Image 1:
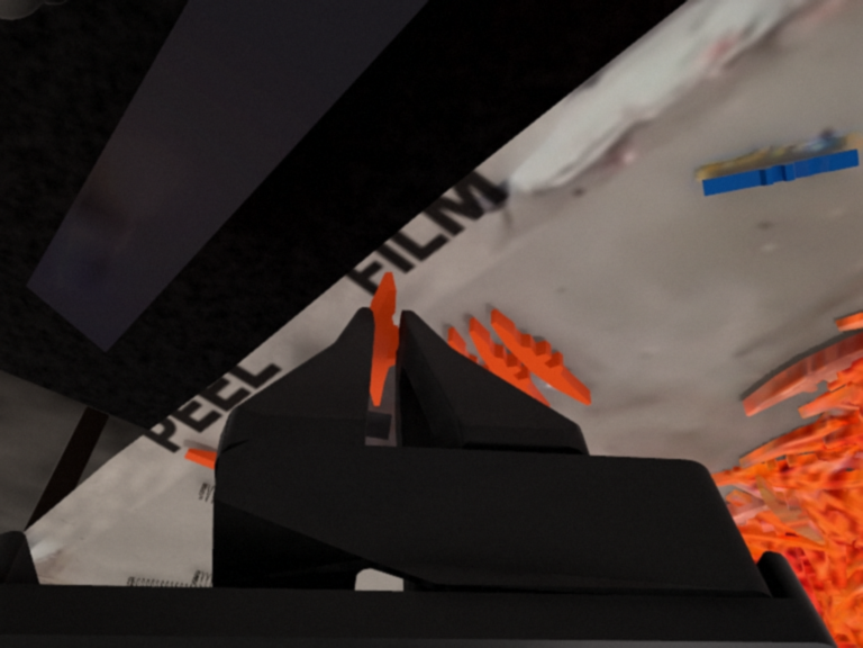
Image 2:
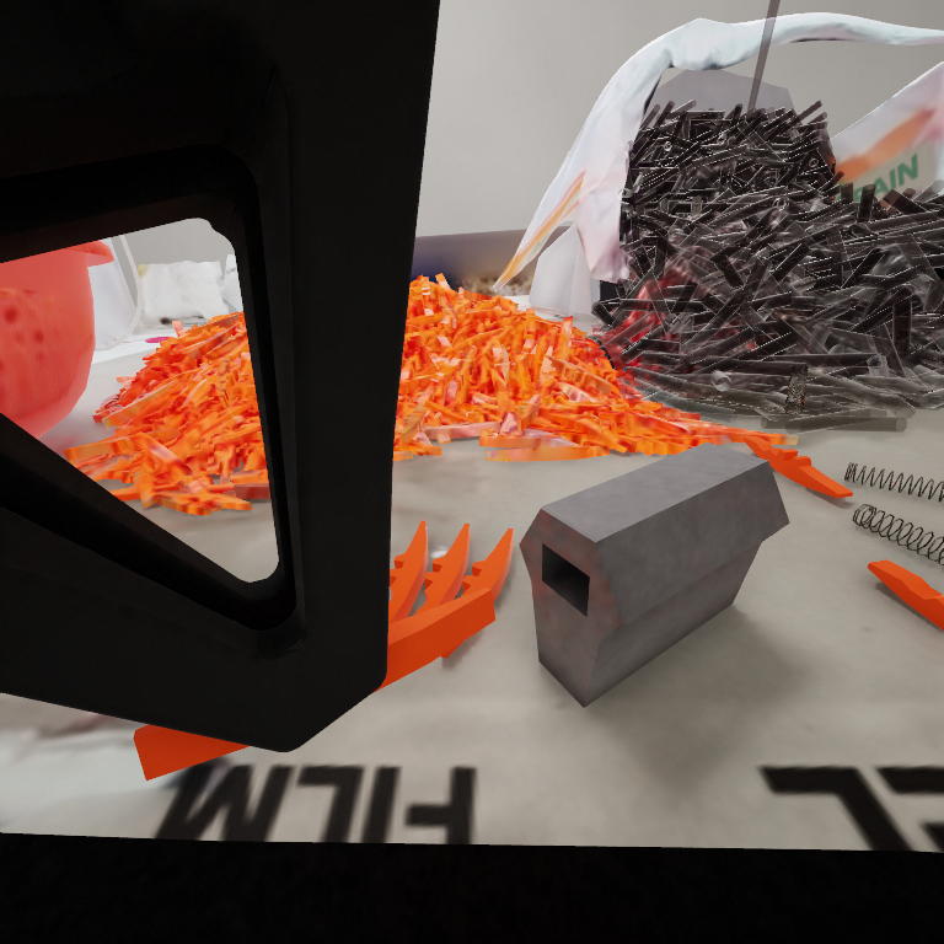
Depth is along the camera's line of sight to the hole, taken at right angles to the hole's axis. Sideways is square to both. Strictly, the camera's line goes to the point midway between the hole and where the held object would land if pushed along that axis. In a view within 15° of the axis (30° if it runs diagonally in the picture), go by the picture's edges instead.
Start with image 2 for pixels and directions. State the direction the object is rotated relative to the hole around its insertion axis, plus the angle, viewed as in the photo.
counterclockwise, 17°
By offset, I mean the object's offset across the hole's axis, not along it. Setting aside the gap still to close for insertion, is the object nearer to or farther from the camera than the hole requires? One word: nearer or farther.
nearer
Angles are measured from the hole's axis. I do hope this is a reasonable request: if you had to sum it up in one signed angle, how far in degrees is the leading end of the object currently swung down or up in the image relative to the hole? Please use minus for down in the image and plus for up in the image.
-3°
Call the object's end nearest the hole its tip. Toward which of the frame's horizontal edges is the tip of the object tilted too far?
Toward the bottom edge
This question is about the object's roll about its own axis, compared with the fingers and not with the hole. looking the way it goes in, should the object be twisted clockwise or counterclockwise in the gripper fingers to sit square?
clockwise
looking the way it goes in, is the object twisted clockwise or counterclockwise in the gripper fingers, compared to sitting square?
counterclockwise
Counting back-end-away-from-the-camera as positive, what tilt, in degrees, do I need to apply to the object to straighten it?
3 degrees
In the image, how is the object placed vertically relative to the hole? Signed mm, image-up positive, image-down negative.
+2 mm
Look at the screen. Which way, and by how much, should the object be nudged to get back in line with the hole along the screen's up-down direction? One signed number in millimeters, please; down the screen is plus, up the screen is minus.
+2 mm
